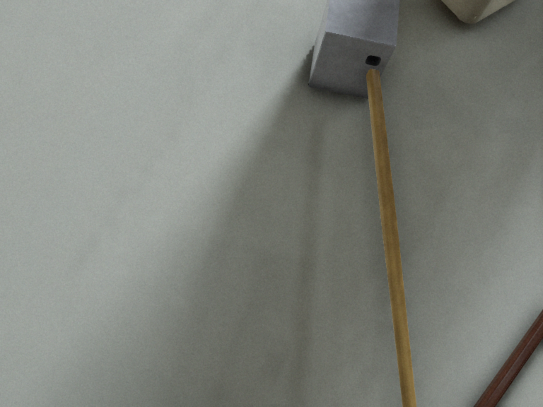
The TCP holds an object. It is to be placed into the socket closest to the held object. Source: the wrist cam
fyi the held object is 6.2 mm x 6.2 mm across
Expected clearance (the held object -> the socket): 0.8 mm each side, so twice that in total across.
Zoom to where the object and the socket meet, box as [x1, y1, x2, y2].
[320, 30, 420, 130]
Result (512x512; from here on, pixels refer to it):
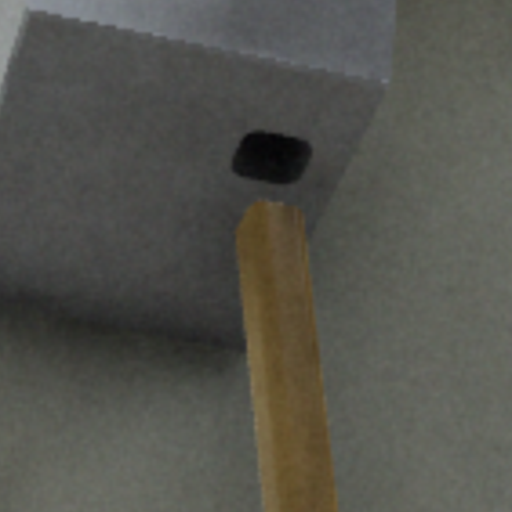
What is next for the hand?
Swing the object's tail end 9° to the left and 4° away from the viewer, pivoting on its leading end. Roll it 5° anticlockwise, as seen from its tail end. Then slide it straight in.
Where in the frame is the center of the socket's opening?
[271, 158]
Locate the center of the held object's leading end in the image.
[268, 218]
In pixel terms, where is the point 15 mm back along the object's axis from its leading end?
[280, 327]
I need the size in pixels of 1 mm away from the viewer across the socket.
6.2
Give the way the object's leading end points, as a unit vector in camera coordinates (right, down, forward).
[0.01, -0.88, 0.48]
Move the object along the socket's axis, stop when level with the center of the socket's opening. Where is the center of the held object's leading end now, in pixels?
[274, 155]
